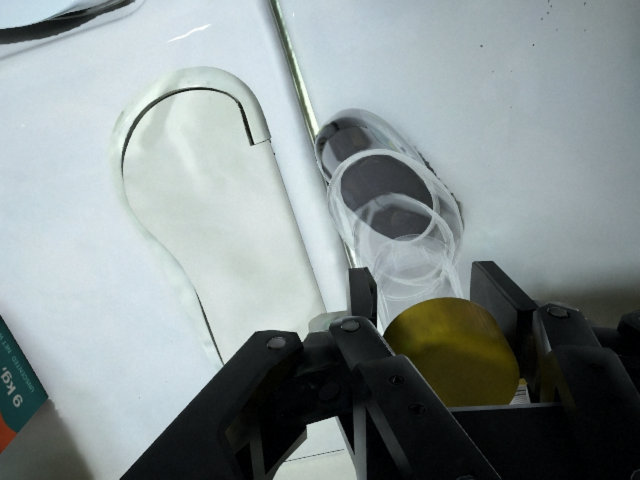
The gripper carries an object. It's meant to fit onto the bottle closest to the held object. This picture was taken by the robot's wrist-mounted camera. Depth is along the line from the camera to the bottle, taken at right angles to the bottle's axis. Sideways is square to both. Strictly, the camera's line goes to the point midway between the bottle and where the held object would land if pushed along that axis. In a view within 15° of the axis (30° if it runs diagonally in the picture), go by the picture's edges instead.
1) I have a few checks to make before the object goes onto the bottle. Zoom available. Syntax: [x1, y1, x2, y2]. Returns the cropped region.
[310, 180, 550, 420]
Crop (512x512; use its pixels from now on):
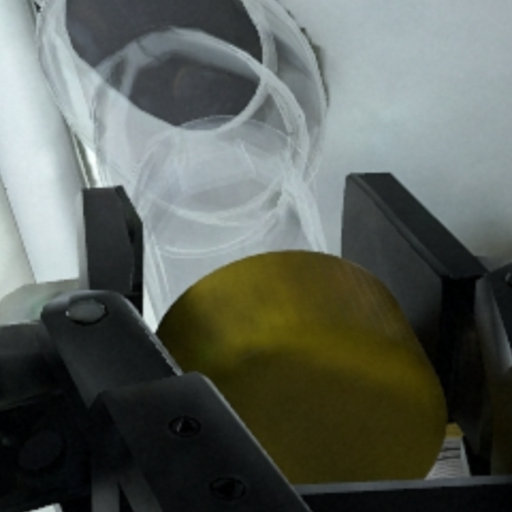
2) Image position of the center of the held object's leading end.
(275, 356)
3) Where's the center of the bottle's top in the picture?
(237, 254)
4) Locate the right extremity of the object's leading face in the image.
(402, 315)
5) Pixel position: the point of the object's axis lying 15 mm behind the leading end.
(305, 435)
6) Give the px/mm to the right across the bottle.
6.4
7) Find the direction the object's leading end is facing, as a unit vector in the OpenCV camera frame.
[-0.02, -0.45, 0.89]
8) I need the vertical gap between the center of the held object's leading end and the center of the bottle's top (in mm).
27 mm
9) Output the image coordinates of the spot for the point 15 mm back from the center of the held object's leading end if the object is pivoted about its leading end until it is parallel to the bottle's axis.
(301, 424)
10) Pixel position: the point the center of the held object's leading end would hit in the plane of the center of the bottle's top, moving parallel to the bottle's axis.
(241, 263)
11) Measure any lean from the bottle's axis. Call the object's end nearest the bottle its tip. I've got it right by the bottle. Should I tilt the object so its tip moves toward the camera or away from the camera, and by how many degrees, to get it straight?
Tip away from the camera, 7°
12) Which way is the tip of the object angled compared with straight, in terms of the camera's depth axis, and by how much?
Toward the camera, 7°
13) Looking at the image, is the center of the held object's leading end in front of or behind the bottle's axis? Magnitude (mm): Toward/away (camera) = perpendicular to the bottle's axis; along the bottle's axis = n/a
Behind, 2 mm
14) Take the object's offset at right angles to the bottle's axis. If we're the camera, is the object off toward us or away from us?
away from us
